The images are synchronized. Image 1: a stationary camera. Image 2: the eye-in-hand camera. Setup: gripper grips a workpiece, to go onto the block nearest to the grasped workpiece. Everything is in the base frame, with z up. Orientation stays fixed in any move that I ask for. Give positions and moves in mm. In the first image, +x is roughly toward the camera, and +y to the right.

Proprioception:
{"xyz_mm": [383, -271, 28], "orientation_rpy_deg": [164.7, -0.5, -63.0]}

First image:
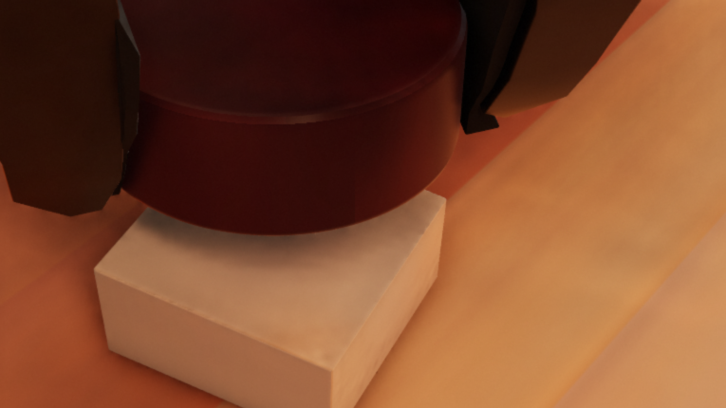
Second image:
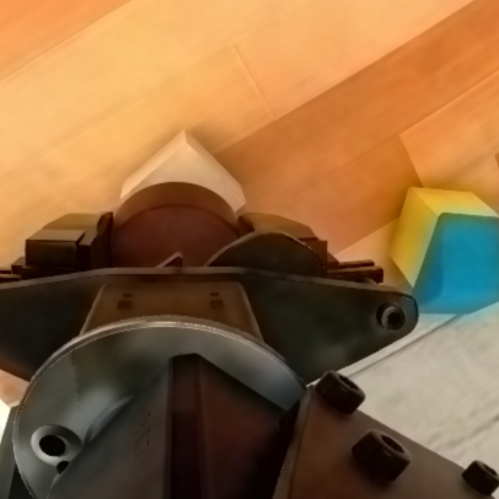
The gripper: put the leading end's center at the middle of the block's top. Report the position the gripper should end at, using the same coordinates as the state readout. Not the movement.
[390, -270, 18]
